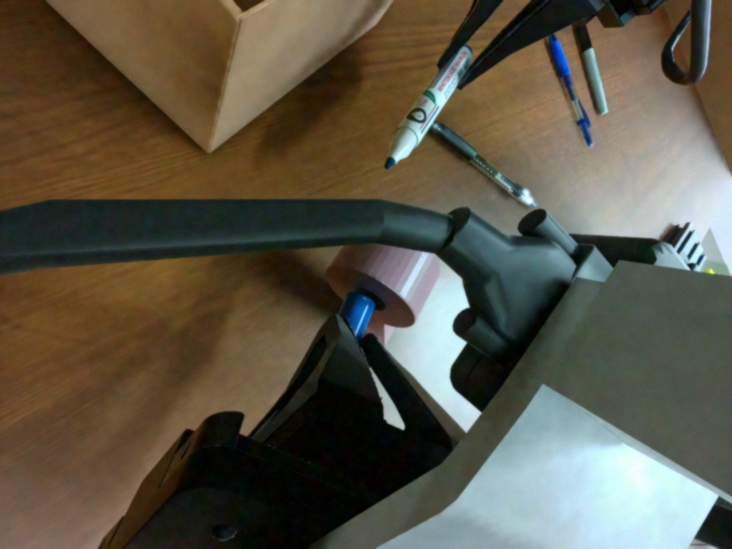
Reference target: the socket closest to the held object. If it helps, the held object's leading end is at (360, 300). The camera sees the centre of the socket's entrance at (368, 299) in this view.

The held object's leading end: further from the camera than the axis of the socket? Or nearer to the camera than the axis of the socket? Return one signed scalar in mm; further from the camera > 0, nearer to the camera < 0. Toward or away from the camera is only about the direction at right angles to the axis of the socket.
-4.0
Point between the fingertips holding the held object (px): (345, 329)
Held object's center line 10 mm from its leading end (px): (353, 317)
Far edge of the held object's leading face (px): (358, 304)
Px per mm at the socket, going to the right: 2.0
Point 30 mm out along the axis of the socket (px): (338, 349)
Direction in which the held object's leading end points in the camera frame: [0.36, -0.83, 0.43]
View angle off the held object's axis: 69°

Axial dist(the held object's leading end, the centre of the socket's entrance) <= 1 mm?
No
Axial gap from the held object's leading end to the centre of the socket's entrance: 4.0 mm
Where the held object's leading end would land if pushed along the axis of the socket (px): (364, 293)
